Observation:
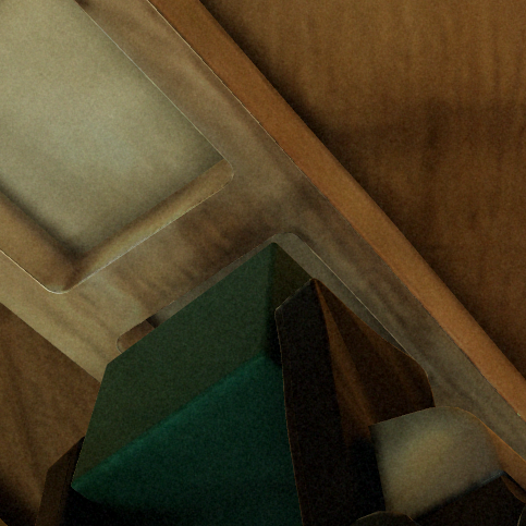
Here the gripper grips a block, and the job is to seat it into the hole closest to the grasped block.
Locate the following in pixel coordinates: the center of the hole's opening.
[274, 361]
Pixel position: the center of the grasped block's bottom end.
[271, 378]
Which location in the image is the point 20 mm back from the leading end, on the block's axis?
[262, 479]
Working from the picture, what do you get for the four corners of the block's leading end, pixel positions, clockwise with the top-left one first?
[105, 363], [274, 237], [432, 392], [268, 494]
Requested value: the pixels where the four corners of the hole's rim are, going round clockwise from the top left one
[109, 342], [289, 225], [434, 380], [262, 473]
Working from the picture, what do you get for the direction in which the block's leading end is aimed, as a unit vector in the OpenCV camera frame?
[-0.01, -0.57, 0.82]
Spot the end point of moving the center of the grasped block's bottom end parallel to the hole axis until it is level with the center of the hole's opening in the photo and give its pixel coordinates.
[278, 292]
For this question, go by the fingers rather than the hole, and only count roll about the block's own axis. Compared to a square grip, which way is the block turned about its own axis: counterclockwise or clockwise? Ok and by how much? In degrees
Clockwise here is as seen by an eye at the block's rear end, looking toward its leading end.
counterclockwise, 1°
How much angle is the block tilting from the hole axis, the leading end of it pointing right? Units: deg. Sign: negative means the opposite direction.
0
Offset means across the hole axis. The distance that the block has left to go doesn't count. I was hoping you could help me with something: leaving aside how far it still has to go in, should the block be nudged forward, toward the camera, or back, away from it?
back
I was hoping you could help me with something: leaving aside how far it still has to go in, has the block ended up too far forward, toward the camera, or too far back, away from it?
forward
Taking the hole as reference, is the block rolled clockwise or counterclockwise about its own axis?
counterclockwise
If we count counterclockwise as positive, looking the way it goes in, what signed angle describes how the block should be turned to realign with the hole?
-3°
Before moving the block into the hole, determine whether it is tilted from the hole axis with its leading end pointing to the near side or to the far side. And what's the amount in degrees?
far side, 2°
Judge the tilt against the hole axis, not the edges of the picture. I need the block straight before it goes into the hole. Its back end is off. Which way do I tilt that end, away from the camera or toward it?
Away from the camera.
